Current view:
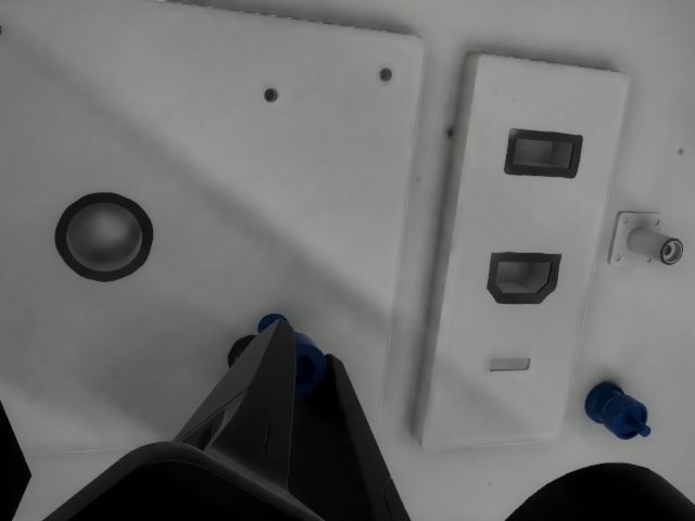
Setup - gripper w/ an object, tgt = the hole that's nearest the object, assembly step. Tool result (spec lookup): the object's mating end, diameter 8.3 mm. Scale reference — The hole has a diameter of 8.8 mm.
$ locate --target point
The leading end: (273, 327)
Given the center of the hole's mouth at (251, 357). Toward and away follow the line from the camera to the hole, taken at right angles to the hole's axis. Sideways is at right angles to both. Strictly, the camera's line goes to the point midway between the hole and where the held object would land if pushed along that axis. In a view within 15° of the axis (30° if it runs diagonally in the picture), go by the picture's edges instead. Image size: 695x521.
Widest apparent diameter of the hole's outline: 34 px
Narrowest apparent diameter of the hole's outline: 30 px
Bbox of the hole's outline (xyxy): [234, 342, 267, 372]
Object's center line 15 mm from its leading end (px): (286, 348)
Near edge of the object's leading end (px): (266, 314)
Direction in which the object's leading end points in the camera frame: [-0.32, -0.26, 0.91]
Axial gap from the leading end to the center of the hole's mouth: 0.5 mm
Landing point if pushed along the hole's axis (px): (272, 326)
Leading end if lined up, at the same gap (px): (251, 358)

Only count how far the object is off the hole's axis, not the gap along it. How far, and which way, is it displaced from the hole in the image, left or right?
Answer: 8.9 mm right

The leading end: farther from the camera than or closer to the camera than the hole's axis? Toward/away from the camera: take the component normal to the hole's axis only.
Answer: Closer

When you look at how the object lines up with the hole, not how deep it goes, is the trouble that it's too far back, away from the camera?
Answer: No

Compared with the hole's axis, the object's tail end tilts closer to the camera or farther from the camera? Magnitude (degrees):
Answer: 0°
